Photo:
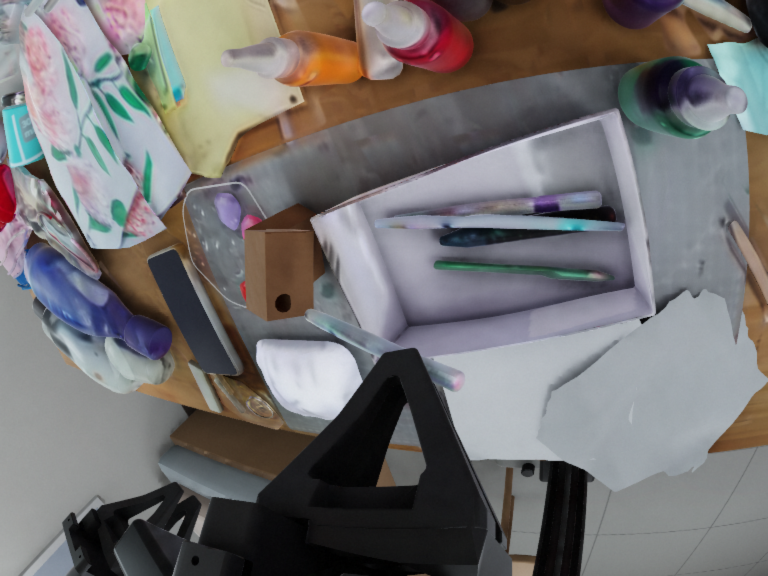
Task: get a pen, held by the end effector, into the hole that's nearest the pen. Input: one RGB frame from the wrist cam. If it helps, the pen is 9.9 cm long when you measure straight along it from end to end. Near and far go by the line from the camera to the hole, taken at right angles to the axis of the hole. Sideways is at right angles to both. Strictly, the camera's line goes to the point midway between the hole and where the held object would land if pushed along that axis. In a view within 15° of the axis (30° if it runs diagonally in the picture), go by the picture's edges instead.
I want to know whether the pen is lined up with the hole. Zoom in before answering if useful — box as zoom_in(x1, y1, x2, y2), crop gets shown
zoom_in(250, 250, 350, 350)
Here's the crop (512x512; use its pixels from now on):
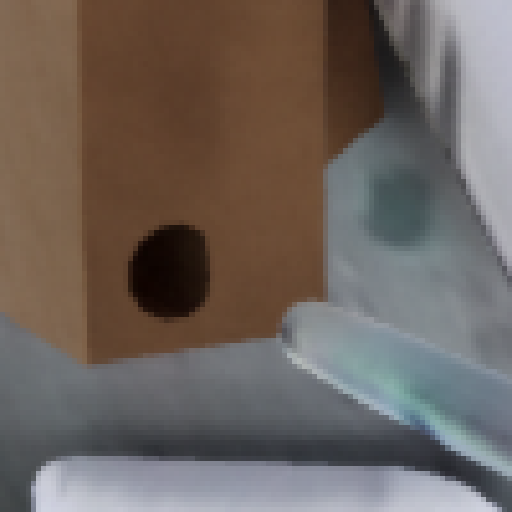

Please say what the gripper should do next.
Tilt the pen's tail end 5.3° nearer to the camera, pivoting on its leading end. Shift the pen 3.1 mm nearer to the camera. Then push it straight in.
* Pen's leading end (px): x=298, y=327
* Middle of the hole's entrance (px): x=173, y=272
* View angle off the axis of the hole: 27.7°
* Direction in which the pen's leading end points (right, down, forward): [-0.69, -0.21, 0.69]
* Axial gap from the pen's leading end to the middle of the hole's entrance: 24.7 mm
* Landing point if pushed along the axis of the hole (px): x=196, y=280
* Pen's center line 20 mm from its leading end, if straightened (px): x=397, y=372
